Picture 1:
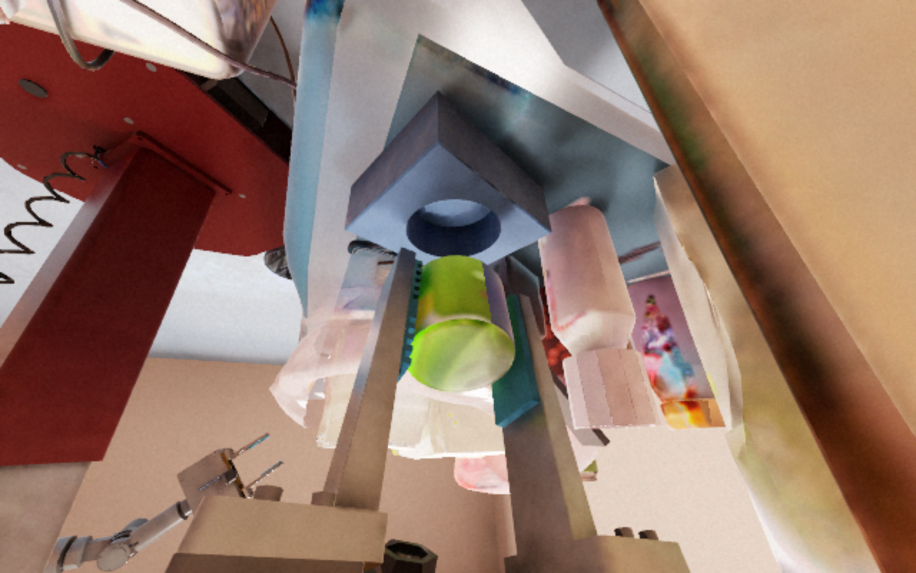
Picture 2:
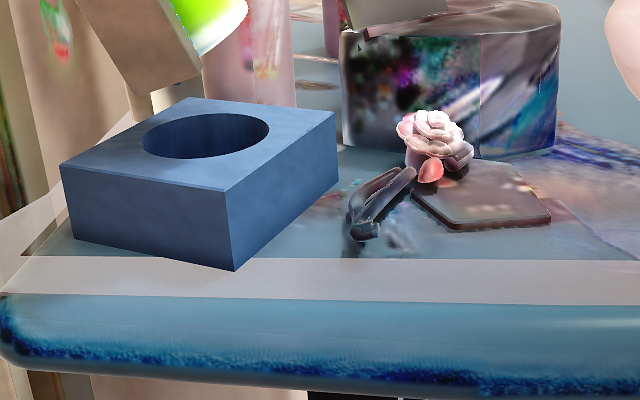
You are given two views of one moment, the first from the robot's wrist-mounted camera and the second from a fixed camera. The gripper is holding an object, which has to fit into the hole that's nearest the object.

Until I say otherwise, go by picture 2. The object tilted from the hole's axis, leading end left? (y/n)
no

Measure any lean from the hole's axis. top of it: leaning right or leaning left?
left

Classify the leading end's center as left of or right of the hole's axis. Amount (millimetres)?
right, 1 mm

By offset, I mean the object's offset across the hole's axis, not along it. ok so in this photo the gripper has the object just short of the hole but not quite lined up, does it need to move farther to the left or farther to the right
farther to the left

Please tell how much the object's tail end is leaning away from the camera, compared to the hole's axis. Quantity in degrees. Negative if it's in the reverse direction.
-1.9
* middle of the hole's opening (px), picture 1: (453, 232)
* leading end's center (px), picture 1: (454, 296)
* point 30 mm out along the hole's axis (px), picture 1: (455, 291)
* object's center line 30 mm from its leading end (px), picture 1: (459, 351)
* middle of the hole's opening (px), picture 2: (205, 134)
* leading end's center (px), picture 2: (196, 41)
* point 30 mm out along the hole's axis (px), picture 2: (193, 47)
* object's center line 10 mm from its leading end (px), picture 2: (178, 15)
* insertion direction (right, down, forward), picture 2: [0.06, 0.91, 0.42]
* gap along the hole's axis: 32 mm
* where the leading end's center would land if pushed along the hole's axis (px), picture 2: (208, 134)
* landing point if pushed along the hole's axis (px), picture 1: (452, 234)
